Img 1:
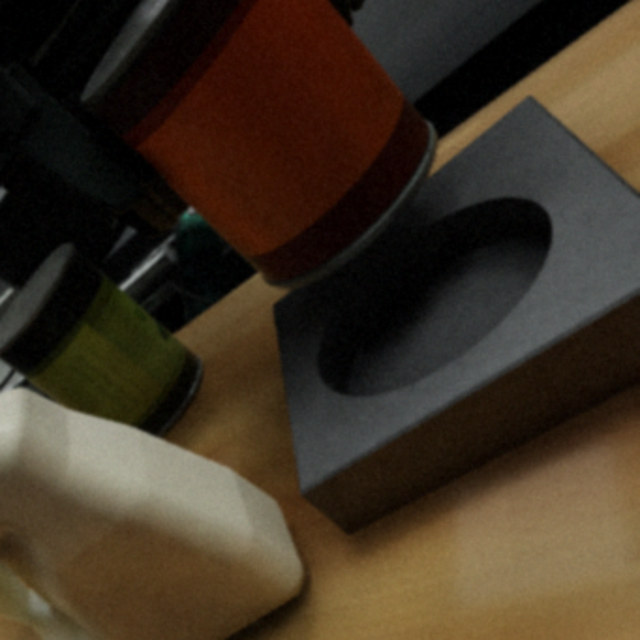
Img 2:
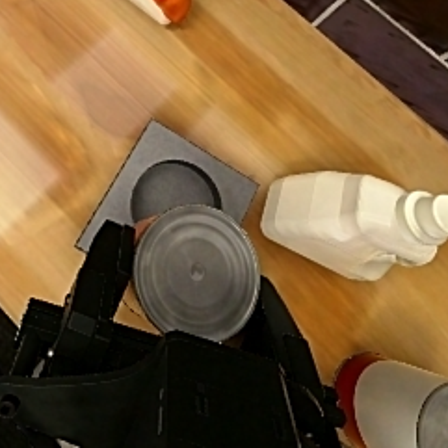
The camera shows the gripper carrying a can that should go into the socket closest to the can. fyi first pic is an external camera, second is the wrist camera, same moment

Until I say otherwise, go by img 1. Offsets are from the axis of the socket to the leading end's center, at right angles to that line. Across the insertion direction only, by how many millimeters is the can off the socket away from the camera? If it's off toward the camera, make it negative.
+30.5 mm
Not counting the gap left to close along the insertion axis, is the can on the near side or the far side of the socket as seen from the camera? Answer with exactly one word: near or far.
far
